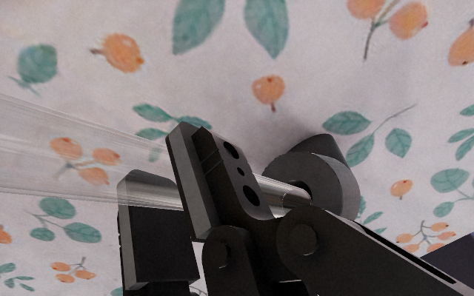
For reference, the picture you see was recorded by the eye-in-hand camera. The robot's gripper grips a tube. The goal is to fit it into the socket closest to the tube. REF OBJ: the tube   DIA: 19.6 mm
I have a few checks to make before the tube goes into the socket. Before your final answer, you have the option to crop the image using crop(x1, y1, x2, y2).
crop(240, 160, 350, 270)
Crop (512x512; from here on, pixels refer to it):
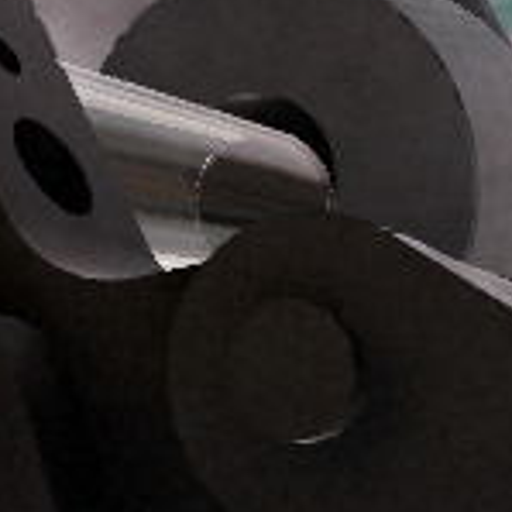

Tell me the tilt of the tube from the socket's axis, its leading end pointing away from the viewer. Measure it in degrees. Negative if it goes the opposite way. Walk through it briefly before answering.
If it were straight, the tube would be seen about 26° from end-on
It's seen about 25° from end-on
Its rear end leans 26 - 25 = 1° toward the viewer, so its leading end points away from the viewer
Answer: 1

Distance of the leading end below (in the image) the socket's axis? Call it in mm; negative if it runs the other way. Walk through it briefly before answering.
Leading end at (261, 207), socket at (258, 173)
Gap along the axis ≈ 8.5 mm
Pushed straight in, it lands at (290, 203)
Its miss has a component of 33.0 px toward the bottom of the picture
Scale that way ≈ 7.72 px/mm
Offset = 33.0 / 7.72 = 4.3 mm
Answer: 4.3

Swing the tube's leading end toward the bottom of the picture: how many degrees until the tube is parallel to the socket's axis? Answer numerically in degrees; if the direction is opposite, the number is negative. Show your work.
Leading end at (261, 207)
30 mm back along its center line: (144, 182)
If it were straight, that would be at (138, 222)
The difference has a component of 38.4 px toward the top of the picture
At about 9.41 px/mm, that's 38.4 / 9.41 = 4.1 mm
Its rear end leans asin(4.1 / 30) = 8° that way, so its leading end points toward the bottom of the picture
Answer: -8

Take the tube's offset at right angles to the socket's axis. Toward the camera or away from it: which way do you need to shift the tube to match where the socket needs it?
Away

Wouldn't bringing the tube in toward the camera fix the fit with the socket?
No

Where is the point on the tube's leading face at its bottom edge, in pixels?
(267, 287)

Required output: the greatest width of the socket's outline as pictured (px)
166 px

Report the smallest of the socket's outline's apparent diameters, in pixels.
147 px

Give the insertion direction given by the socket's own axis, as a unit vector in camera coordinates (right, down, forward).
[0.60, 0.10, 0.79]

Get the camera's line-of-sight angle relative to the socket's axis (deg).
26 degrees
